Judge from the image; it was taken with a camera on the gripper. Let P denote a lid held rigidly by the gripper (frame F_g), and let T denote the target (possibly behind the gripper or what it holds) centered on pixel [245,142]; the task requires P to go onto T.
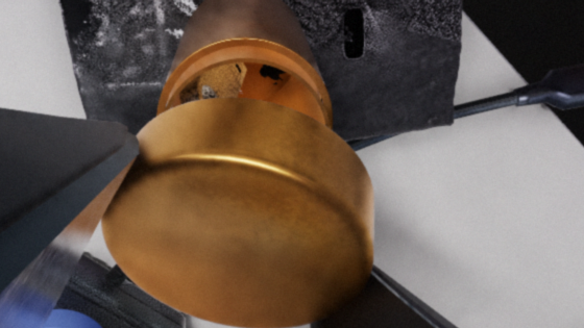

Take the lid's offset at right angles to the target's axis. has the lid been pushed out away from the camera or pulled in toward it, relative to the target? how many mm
pulled in toward the camera, 4 mm

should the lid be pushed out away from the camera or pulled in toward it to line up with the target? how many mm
pushed out away from the camera, 4 mm

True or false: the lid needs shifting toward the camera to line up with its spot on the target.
False

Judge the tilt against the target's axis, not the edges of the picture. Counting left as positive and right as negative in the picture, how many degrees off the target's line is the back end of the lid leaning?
10.5°

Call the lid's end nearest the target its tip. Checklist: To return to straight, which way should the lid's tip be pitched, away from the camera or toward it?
The tip should be pitched 16.7° away from the camera.

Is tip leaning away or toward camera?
toward

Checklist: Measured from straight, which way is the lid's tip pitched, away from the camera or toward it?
The tip is pitched 16.7° toward the camera.
